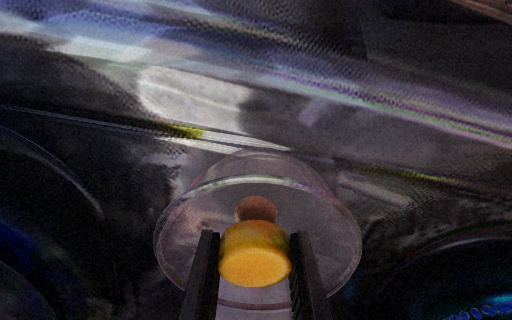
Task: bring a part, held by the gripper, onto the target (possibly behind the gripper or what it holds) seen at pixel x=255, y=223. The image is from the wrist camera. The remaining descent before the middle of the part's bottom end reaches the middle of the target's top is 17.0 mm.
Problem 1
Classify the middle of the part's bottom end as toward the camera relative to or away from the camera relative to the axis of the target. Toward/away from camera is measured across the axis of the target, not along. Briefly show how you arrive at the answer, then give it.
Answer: Leading end at (255, 241), target at (255, 223)
Gap along the axis ≈ 17.0 mm
Pushed straight on, it lands at (255, 214)
Its miss has a component of 9.1 px toward the camera
Scale that way ≈ 1.32 px/mm
Offset = 9.1 / 1.32 = 6.9 mm
=> toward
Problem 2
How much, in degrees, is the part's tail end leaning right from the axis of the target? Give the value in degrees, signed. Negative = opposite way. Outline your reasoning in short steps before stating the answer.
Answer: Leading end at (255, 241)
10 mm back along its center line: (254, 260)
If it were straight, that would be at (254, 260)
The difference has a component of 0.2 px right
At about 2.31 px/mm, that's 0.2 / 2.31 = 0.1 mm
Its tail end leans asin(0.1 / 10) = 1° that way, so its leading end points left
=> 1
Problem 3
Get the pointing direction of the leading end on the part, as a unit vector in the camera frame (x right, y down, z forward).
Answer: [0.02, -0.58, 0.82]
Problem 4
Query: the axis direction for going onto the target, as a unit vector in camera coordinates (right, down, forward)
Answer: [0.02, -0.54, 0.84]
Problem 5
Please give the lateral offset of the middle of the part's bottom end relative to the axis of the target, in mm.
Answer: 6.9 mm
